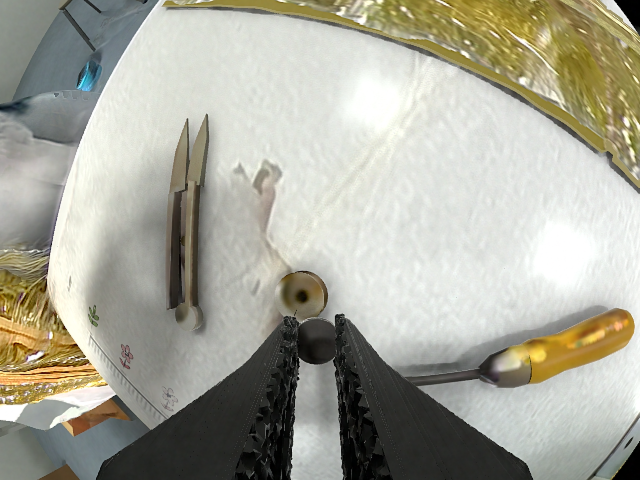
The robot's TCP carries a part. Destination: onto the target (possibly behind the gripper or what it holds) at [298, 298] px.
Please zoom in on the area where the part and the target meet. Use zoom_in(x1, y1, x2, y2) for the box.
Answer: zoom_in(240, 240, 430, 430)
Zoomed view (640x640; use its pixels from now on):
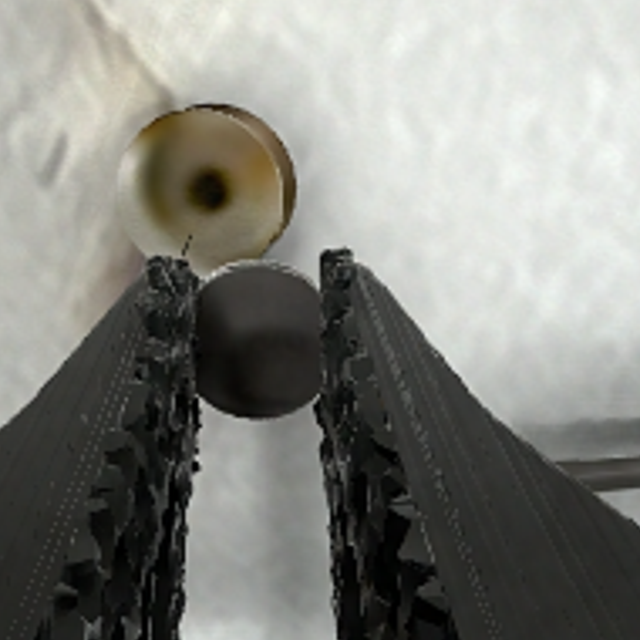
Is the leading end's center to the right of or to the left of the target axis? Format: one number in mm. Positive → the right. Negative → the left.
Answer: 15
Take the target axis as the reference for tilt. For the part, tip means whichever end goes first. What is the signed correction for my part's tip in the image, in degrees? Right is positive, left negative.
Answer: 14°
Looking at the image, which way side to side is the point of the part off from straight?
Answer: Left
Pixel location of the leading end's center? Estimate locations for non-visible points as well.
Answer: (258, 335)
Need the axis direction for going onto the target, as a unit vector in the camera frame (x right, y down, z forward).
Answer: [0.25, 0.00, 0.97]
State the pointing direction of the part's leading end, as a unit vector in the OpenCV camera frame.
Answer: [0.00, 0.09, 1.00]
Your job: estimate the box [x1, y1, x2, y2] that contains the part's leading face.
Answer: [179, 259, 336, 408]
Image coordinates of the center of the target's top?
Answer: (197, 196)
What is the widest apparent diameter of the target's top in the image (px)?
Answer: 176 px
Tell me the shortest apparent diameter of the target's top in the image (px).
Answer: 162 px
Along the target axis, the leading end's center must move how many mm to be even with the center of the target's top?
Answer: 25 mm
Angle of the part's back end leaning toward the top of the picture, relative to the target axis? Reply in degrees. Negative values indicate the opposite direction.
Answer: 5
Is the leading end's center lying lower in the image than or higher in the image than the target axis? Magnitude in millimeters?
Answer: Lower, 10 mm
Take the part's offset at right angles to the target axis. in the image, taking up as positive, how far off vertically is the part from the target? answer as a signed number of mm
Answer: -10 mm
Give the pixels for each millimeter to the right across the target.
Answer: 7.1
